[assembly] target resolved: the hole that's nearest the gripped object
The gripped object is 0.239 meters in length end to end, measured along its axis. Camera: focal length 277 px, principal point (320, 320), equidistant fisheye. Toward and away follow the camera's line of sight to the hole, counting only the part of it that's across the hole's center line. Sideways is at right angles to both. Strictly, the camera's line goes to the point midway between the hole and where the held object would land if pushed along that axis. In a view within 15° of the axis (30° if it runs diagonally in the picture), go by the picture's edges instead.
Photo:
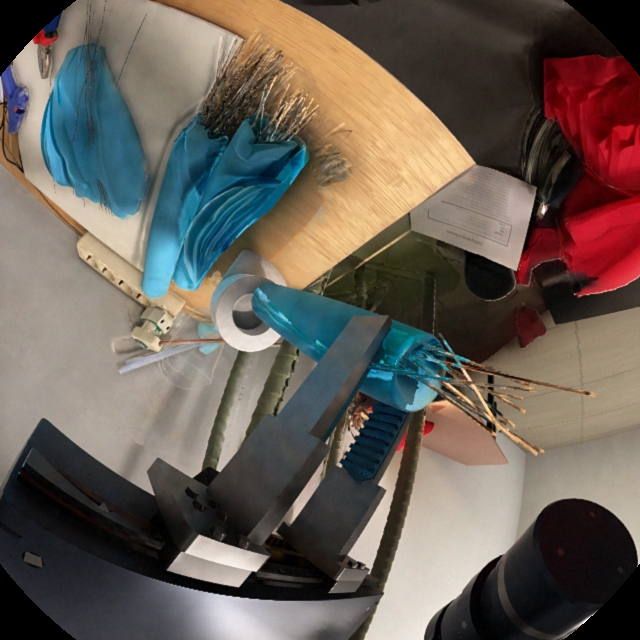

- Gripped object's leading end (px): (270, 302)
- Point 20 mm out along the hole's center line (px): (259, 319)
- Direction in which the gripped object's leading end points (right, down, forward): [-0.46, -0.21, 0.86]
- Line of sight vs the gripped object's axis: 20 degrees

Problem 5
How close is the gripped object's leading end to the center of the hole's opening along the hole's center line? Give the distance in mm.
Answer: Unclear at this size: probably 0 to 25 mm. A closer look would settle it.
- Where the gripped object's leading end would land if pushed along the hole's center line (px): (269, 302)
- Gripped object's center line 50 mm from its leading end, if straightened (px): (291, 312)

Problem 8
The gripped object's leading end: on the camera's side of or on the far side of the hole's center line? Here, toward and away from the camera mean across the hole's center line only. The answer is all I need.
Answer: Far side

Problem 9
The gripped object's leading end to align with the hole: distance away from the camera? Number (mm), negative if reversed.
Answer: -8

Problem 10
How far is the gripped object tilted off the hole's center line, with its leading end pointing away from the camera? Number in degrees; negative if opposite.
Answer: 1

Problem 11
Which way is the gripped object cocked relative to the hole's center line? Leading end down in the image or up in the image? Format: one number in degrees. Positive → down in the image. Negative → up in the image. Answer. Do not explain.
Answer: -1
